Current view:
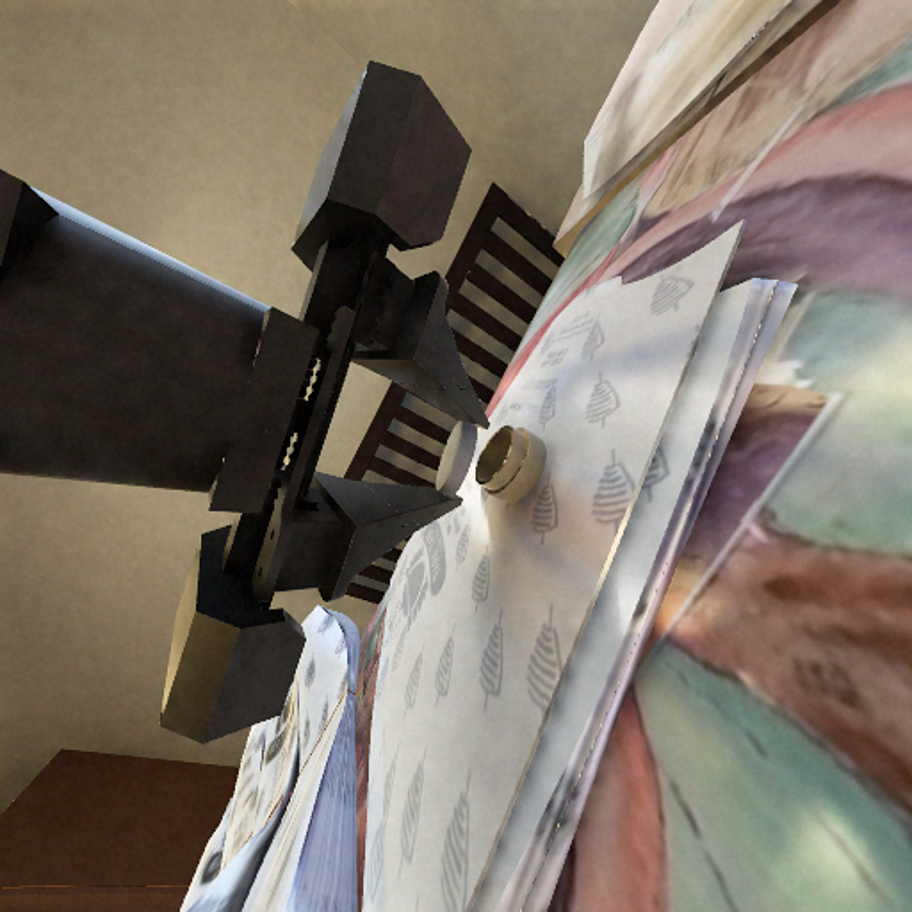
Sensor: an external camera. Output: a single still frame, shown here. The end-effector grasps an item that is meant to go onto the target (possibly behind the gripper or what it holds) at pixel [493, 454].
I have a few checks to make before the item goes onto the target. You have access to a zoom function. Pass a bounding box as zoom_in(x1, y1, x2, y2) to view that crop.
zoom_in(390, 380, 570, 560)
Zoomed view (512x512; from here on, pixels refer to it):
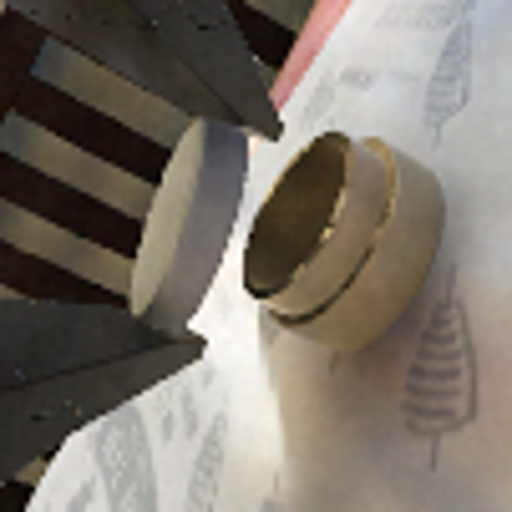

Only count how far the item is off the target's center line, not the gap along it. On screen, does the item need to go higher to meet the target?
Yes

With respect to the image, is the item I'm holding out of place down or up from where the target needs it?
down

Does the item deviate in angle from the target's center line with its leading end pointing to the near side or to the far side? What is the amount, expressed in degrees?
Near side, 6°

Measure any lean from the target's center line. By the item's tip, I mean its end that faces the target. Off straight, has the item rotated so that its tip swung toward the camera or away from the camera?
Toward the camera

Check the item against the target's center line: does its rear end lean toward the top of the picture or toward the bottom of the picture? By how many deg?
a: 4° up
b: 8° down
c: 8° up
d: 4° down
b

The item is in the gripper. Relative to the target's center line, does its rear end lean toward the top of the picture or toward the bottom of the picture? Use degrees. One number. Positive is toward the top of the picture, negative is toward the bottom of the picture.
-8

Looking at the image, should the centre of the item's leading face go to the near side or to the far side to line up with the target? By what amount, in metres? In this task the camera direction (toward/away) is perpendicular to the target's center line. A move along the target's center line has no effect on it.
Can't tell exactly from this view: somewhere between 0.0150 m to the near side and 0.0050 m to the near side. I'd look again from closer, or from another side.
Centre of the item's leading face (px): [207, 230]
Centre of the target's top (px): [293, 213]
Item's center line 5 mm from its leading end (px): [181, 222]
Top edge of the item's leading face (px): [242, 129]
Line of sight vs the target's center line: 67°
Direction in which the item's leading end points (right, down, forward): [0.93, 0.32, 0.18]
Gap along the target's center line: 0.0105 m
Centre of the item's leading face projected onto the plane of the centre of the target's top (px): [254, 254]
